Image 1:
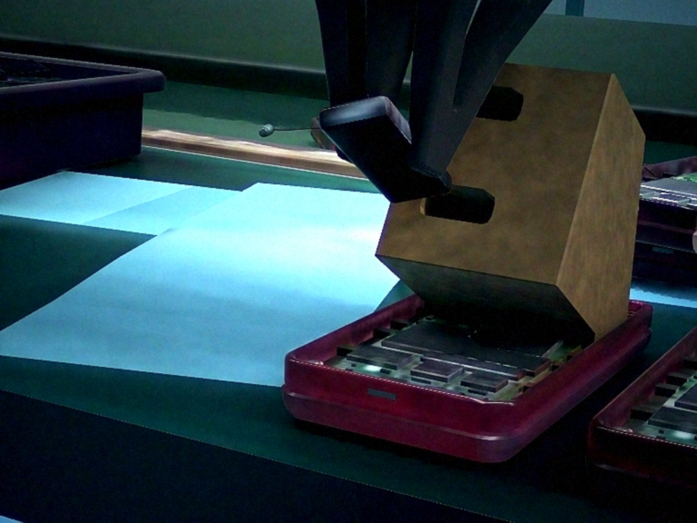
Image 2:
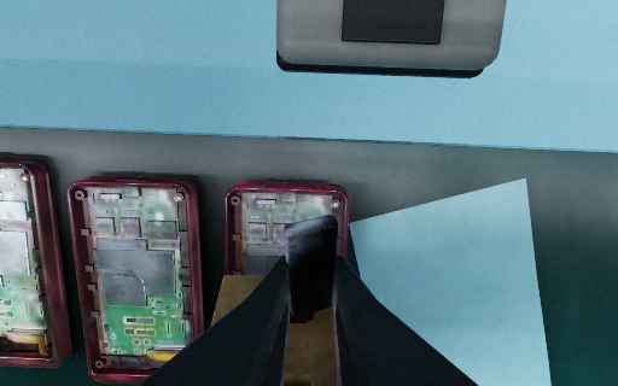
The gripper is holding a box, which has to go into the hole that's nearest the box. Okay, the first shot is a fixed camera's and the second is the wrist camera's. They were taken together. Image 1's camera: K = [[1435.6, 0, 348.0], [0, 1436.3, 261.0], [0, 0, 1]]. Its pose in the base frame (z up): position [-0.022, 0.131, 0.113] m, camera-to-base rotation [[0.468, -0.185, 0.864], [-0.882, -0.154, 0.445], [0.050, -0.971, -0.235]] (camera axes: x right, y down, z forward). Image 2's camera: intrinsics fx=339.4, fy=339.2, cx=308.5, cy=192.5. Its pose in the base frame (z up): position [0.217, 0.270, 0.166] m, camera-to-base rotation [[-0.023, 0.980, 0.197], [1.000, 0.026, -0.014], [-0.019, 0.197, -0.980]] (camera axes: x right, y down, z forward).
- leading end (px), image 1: (421, 190)
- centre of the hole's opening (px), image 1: (457, 202)
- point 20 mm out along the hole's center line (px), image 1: (430, 170)
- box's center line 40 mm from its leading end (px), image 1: (361, 122)
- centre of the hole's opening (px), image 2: (290, 312)
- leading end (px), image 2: (311, 308)
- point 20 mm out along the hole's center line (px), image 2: (288, 282)
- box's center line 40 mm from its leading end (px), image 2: (311, 237)
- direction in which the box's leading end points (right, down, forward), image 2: [0.01, 0.75, 0.66]
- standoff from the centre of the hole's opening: 4.1 mm
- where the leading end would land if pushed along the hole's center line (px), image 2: (311, 313)
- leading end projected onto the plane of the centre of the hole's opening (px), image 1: (427, 196)
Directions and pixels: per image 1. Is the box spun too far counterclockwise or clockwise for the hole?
Counterclockwise
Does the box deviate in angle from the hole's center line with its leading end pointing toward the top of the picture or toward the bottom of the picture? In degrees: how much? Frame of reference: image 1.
up, 1°
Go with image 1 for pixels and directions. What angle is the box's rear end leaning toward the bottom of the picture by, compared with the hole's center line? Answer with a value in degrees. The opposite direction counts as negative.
1
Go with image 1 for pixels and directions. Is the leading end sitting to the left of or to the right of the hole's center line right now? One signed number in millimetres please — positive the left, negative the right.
7.5
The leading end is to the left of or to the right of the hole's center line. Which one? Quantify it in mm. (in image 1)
left, 7.5 mm
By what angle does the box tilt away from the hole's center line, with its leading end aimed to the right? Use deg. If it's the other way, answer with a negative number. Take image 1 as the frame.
-1
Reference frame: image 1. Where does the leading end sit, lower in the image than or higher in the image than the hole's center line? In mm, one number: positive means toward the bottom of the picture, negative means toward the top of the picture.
-2.8
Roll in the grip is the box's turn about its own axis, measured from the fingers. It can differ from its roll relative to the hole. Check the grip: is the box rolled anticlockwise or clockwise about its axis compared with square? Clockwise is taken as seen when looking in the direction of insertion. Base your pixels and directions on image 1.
anticlockwise
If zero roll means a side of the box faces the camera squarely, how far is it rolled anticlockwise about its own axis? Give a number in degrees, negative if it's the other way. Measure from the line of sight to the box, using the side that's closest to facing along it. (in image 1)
-35
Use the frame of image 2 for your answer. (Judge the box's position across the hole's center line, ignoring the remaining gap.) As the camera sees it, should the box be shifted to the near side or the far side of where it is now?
the far side
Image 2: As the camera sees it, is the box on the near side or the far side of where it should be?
the near side
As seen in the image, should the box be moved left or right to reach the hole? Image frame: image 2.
Left
